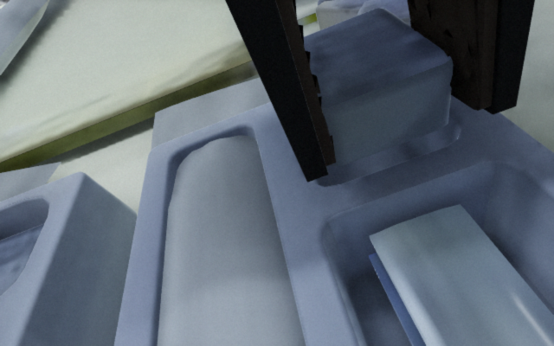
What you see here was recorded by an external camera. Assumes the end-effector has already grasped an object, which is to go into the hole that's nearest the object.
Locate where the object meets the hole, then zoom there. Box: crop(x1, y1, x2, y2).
crop(220, 0, 510, 290)
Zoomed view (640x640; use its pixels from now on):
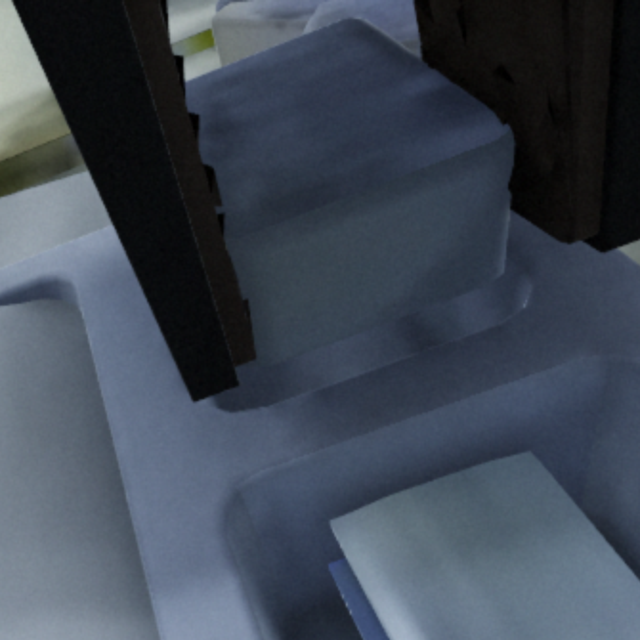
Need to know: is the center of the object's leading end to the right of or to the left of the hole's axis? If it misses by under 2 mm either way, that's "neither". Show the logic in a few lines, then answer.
Lower end at [315, 249], hole at [313, 266]
Gap along the axis ≈ 3.5 mm
Pushed straight in, it lands at [319, 273]
Its miss has a component of 4.6 px to the right
Scale that way ≈ 8.87 px/mm
Offset = 4.6 / 8.87 = 0.5 mm
=> neither
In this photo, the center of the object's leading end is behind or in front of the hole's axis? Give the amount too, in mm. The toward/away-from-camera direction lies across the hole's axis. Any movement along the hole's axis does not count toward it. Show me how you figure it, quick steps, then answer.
Lower end at [315, 249], hole at [313, 266]
Gap along the axis ≈ 3.5 mm
Pushed straight in, it lands at [319, 273]
Its miss has a component of 7.9 px toward the viewer
Scale that way ≈ 5.25 px/mm
Offset = 7.9 / 5.25 = 1.5 mm
=> 1.5 mm in front
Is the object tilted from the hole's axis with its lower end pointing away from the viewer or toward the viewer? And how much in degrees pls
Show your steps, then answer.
Lower end at [315, 249]
10 mm back along its center line: [305, 174]
If it were straight, that would be at [302, 172]
The difference has a component of 2.0 px toward the viewer
At about 5.02 px/mm, that's 2.0 / 5.02 = 0.4 mm
Its top leans asin(0.4 / 10) = 2° that way, so its lower end points away from the viewer
=> 2° away
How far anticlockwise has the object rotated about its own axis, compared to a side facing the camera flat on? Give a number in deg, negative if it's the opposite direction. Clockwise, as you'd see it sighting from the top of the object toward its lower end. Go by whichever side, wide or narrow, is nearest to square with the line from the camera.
18
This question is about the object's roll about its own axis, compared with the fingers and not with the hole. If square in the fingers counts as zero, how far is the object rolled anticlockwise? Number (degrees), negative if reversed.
1
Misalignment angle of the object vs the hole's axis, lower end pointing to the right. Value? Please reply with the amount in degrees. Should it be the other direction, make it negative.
-1
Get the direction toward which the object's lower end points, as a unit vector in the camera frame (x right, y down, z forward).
[0.29, 0.66, 0.70]
